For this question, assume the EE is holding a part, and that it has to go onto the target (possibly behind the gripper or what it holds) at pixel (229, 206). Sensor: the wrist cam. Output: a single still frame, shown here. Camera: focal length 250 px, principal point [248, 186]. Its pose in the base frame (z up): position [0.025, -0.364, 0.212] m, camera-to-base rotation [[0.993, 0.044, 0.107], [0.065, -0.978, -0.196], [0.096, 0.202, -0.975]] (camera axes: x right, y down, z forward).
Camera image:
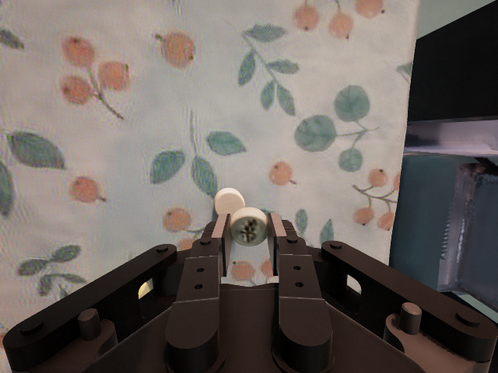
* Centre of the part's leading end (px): [249, 222]
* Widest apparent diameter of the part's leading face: 37 px
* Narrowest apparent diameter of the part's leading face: 31 px
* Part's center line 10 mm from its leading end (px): [249, 231]
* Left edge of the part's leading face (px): [231, 224]
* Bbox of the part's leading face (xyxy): [230, 206, 267, 237]
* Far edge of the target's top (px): [232, 220]
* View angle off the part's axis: 33°
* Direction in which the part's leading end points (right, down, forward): [0.01, -0.42, 0.91]
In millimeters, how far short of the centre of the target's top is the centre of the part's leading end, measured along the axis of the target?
Unclear at this size: about 25 to 46 mm. A closer look would settle it.
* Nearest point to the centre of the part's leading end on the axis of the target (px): [230, 223]
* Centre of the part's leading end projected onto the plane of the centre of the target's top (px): [244, 206]
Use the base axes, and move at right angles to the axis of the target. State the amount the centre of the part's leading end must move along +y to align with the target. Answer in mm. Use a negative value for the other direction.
-0.8
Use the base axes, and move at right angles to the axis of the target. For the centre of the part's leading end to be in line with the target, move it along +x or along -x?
-x
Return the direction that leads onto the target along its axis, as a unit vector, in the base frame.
[0.00, 0.00, -1.00]
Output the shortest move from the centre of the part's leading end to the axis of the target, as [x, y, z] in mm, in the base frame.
[-11.9, -0.8, 0.0]
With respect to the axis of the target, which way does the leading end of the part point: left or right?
Right
